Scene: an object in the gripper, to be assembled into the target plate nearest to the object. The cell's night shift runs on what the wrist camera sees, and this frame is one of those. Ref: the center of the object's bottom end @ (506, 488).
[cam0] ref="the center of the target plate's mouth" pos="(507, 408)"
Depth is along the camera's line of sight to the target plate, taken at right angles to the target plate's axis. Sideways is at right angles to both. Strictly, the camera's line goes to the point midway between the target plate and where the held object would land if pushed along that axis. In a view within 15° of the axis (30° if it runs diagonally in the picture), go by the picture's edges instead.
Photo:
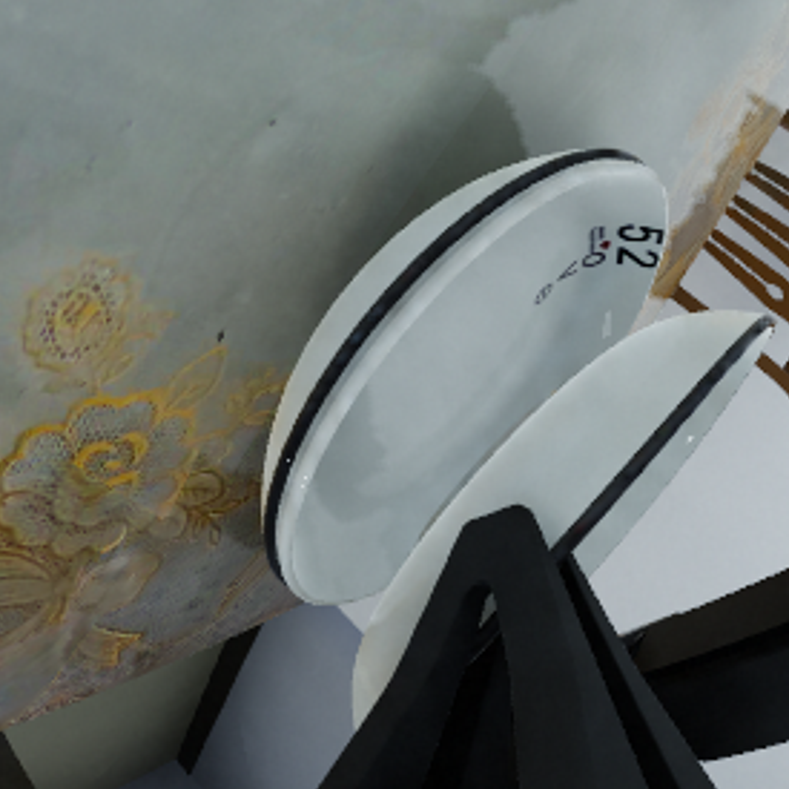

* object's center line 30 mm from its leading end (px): (577, 550)
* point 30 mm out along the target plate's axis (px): (575, 465)
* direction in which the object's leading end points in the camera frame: [-0.72, -0.59, 0.36]
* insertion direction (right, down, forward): [-0.73, -0.58, 0.37]
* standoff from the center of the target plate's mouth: 18.8 mm
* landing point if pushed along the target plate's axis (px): (464, 451)
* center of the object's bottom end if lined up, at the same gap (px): (549, 443)
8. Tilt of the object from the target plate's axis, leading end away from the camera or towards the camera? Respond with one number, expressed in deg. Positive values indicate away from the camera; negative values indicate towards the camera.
-0.4
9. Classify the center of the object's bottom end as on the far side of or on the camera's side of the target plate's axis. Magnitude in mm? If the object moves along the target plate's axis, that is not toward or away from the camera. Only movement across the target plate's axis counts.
Unclear from this view: somewhere between 13.0 mm to the camera's side and 0.0 mm. A closer look or another angle would help.
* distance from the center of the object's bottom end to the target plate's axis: 20.3 mm
